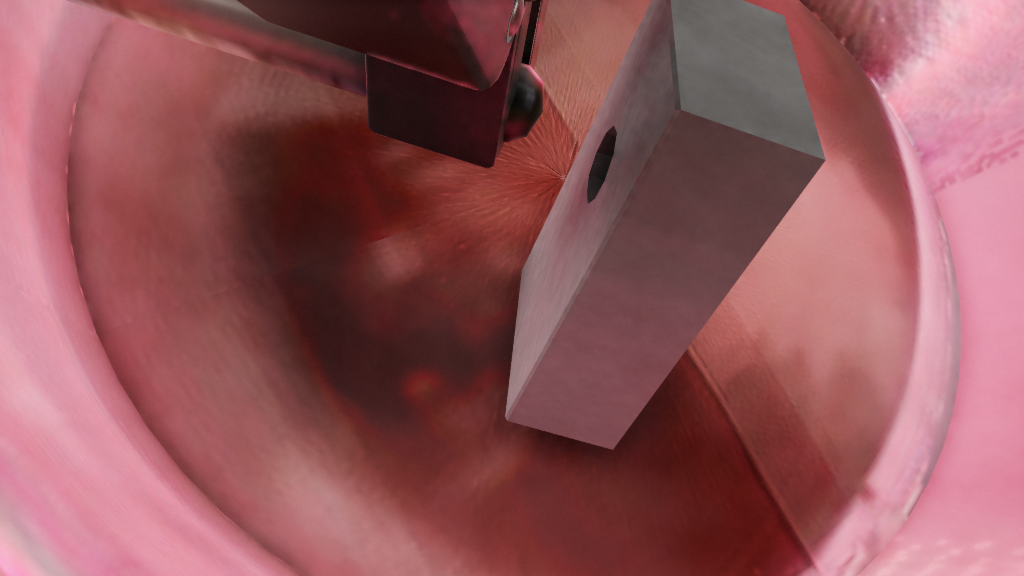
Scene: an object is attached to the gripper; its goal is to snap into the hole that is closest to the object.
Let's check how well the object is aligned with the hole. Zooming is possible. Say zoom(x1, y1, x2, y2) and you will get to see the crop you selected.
zoom(240, 0, 670, 430)
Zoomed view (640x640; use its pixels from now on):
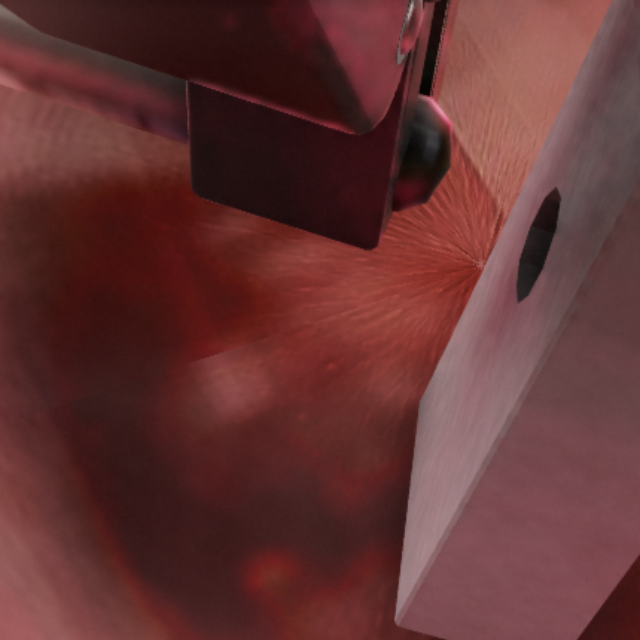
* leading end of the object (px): (450, 166)
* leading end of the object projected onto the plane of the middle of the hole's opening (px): (563, 204)
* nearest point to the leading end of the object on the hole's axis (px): (428, 209)

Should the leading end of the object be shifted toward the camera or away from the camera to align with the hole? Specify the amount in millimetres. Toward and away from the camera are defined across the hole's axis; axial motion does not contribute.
away, 6 mm

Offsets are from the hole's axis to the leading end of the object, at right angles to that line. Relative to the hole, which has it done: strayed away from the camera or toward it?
toward

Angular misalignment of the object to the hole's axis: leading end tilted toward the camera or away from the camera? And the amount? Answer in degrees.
toward, 13°
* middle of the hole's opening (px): (536, 245)
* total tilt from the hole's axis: 13°
